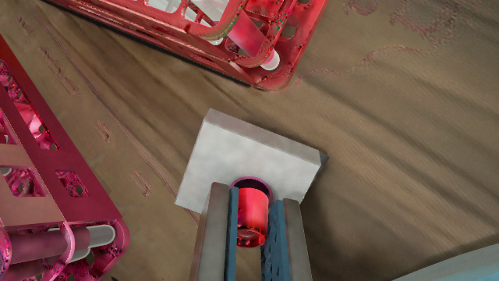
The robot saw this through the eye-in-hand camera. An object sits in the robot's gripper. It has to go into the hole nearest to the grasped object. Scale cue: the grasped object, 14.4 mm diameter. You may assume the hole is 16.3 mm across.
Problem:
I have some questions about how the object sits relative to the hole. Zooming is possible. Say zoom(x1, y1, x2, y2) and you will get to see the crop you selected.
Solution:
zoom(180, 90, 350, 260)
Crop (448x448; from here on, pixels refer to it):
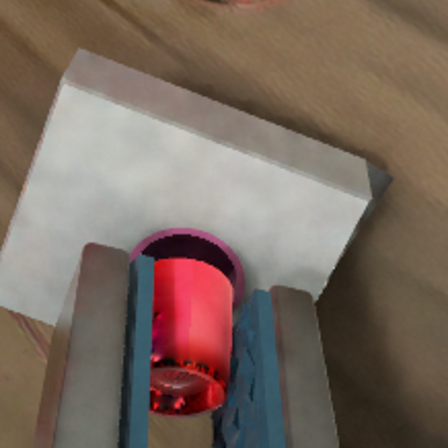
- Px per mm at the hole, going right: 6.4
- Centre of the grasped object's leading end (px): (180, 288)
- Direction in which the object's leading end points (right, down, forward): [0.05, -0.71, 0.70]
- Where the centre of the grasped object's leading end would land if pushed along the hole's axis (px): (189, 239)
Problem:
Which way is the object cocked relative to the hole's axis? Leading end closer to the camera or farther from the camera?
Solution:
Closer
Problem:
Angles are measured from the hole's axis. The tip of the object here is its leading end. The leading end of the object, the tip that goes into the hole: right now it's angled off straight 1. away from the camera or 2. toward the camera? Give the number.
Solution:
2
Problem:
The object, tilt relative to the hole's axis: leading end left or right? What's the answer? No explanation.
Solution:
Left
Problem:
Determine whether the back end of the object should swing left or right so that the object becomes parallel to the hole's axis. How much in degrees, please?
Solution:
5° left
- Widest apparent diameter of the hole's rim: 105 px
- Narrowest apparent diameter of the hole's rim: 89 px
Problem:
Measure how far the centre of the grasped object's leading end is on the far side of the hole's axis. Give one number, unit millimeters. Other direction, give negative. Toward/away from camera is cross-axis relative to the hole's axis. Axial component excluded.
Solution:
-7.4
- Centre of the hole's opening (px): (184, 280)
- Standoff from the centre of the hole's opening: 13.4 mm
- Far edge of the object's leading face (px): (174, 317)
